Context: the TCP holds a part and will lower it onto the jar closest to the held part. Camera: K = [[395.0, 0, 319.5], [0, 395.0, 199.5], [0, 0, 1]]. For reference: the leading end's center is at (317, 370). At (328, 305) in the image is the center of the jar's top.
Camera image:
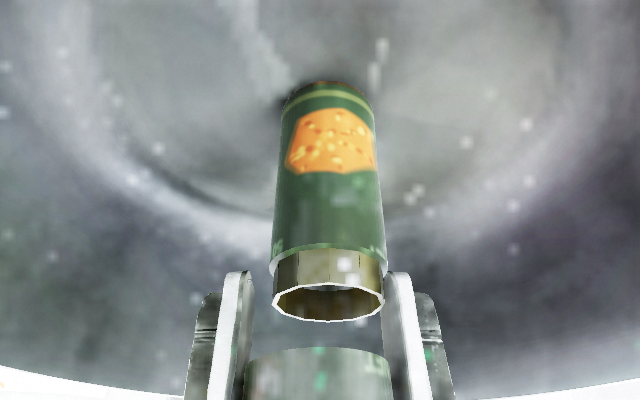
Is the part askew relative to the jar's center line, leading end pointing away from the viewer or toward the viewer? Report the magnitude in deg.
4° away
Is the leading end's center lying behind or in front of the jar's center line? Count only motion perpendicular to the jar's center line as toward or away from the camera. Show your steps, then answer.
Leading end at (317, 370), jar at (328, 305)
Gap along the axis ≈ 20.7 mm
Pushed straight on, it lands at (318, 298)
Its miss has a component of 6.9 px toward the viewer
Scale that way ≈ 1.11 px/mm
Offset = 6.9 / 1.11 = 6.2 mm
Answer: in front
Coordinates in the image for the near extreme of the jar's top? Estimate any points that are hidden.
(329, 283)
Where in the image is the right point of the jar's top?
(385, 305)
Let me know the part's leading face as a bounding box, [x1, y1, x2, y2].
[244, 346, 389, 388]
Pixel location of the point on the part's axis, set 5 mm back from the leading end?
(317, 390)
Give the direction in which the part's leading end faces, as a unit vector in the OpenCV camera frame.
[-0.03, -0.79, 0.62]
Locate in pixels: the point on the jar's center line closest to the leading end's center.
(328, 375)
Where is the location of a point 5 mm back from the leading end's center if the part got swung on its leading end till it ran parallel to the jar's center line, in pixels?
(317, 390)
